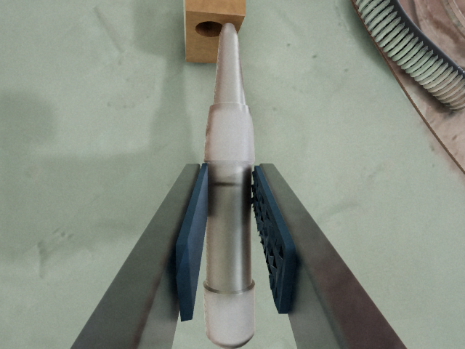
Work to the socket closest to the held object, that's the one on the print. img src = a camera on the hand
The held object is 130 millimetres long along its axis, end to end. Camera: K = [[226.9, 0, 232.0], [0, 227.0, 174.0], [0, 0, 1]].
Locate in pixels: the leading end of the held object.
(228, 26)
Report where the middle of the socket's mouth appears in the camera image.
(210, 29)
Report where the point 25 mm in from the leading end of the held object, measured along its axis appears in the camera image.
(228, 84)
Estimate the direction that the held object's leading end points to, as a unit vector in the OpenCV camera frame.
[-0.01, -1.00, 0.02]
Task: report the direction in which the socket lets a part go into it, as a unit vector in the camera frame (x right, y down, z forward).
[-0.03, -1.00, -0.08]
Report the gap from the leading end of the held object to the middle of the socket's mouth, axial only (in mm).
1.5
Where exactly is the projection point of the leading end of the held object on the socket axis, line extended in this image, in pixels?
(210, 33)
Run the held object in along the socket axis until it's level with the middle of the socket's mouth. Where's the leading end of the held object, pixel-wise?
(228, 23)
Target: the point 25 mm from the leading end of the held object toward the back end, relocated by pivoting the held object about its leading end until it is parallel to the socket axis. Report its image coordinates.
(230, 86)
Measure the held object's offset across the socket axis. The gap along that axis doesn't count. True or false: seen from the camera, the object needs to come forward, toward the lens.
False
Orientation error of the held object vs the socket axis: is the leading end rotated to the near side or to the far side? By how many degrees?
6 degrees to the far side
